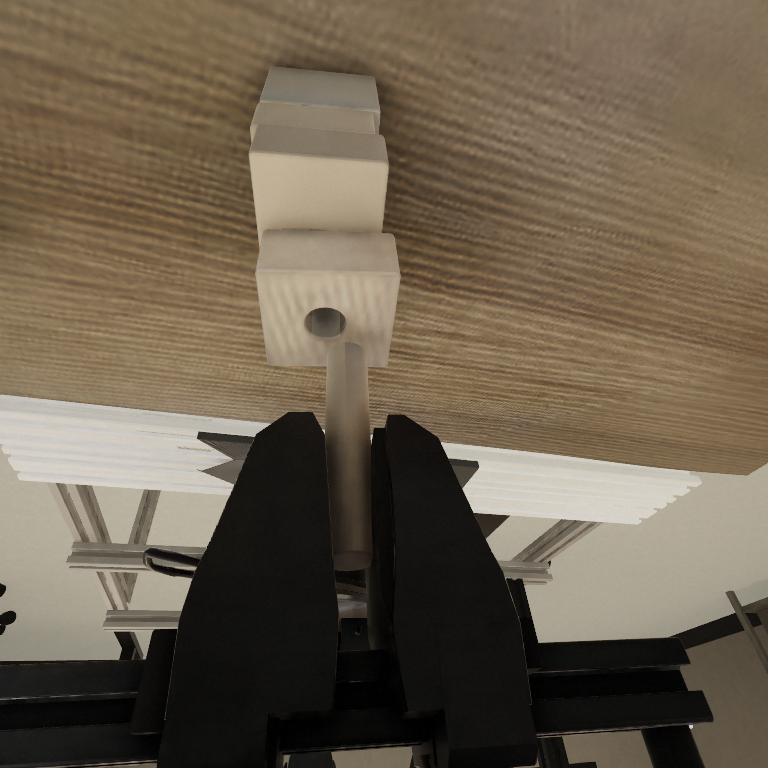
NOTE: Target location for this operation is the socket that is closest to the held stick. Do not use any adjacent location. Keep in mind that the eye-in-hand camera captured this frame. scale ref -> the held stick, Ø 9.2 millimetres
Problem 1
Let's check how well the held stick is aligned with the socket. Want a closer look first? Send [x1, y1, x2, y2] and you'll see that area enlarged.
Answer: [240, 280, 440, 480]
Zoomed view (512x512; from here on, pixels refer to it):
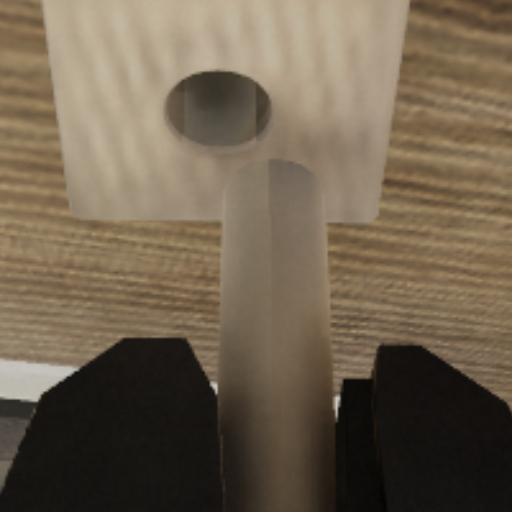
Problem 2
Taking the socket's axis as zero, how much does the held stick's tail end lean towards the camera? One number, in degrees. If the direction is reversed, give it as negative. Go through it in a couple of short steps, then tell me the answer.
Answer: If it were straight, the held stick would be seen about 45° from end-on
It's seen about 46° from end-on
Its tail end leans 46 - 45 = 1° farther from the camera, so its leading end points closer to the camera
Answer: -1
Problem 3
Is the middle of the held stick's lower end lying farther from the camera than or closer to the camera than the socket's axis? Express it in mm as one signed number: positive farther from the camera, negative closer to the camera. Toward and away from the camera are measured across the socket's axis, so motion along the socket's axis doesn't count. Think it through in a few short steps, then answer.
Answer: Leading end at [274, 193], socket at [219, 115]
Gap along the axis ≈ 5.1 mm
Pushed straight in, it lands at [273, 154]
Its miss has a component of 38.1 px farther from the camera
Scale that way ≈ 8.03 px/mm
Offset = 38.1 / 8.03 = 4.7 mm
Answer: 4.7
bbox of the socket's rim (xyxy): [165, 74, 272, 154]
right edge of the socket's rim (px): [273, 116]
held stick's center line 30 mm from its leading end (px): [276, 482]
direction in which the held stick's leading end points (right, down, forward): [-0.06, -0.76, 0.65]
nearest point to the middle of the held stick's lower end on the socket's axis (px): [218, 154]
